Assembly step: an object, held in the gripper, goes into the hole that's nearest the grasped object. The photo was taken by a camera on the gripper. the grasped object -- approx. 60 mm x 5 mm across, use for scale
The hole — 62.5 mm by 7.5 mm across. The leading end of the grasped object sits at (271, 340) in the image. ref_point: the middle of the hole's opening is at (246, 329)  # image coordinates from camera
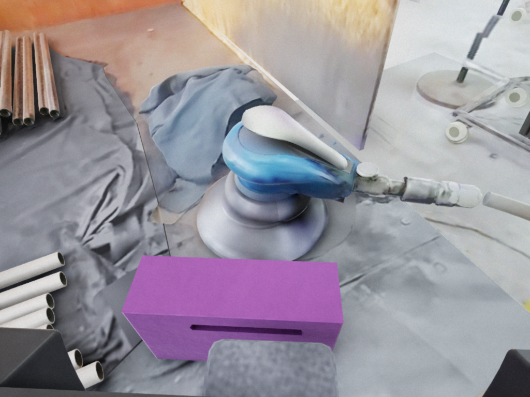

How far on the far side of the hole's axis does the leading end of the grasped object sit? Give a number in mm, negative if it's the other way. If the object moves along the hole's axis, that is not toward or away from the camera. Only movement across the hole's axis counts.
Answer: -14.6
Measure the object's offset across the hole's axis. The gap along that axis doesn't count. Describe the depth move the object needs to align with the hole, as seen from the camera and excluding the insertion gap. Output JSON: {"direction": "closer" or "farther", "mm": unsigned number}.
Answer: {"direction": "farther", "mm": 14.6}
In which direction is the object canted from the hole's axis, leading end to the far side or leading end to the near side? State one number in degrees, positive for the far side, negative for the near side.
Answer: +2
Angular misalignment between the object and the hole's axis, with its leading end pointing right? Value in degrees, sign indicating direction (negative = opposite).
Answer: -1
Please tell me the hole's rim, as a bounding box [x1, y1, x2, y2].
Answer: [188, 324, 304, 335]
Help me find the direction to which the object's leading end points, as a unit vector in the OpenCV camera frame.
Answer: [0.04, -0.70, 0.71]
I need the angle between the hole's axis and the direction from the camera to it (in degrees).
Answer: 68°
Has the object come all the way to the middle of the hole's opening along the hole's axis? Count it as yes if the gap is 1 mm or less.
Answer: No
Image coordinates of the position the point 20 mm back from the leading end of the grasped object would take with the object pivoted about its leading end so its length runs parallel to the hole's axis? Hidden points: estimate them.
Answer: (269, 386)
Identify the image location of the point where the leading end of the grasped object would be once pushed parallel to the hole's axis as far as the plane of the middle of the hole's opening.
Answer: (272, 320)
